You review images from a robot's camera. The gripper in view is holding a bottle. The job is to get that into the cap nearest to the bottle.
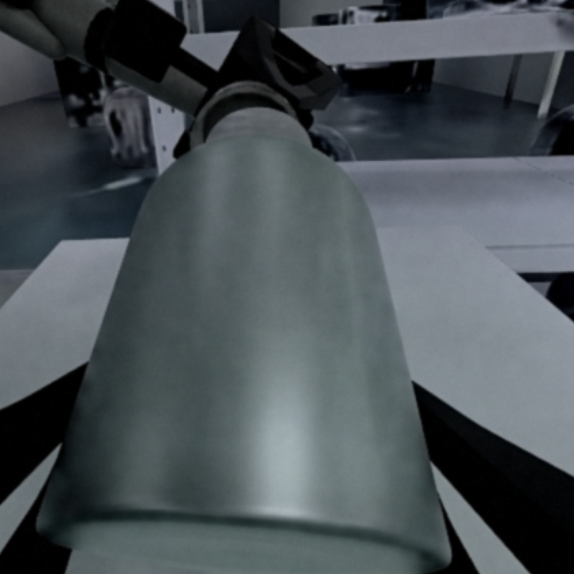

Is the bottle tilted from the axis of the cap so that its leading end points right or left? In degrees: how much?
right, 1 degree

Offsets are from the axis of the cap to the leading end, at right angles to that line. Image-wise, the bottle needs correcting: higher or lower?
Lower

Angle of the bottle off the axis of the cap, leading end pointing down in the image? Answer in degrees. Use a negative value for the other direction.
-20

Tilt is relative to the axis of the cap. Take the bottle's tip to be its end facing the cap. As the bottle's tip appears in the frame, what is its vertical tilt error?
Tip tilted up
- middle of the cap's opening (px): (246, 147)
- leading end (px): (257, 157)
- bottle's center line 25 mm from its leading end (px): (255, 199)
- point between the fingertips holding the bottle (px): (246, 376)
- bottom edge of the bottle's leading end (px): (257, 199)
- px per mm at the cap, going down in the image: 2.2

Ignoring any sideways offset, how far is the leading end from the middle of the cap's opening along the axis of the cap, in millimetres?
Can't tell exactly when looking along the axis: roughly 14 to 34 mm. A side view would help.
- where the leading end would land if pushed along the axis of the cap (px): (258, 141)
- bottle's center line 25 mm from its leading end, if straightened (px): (257, 177)
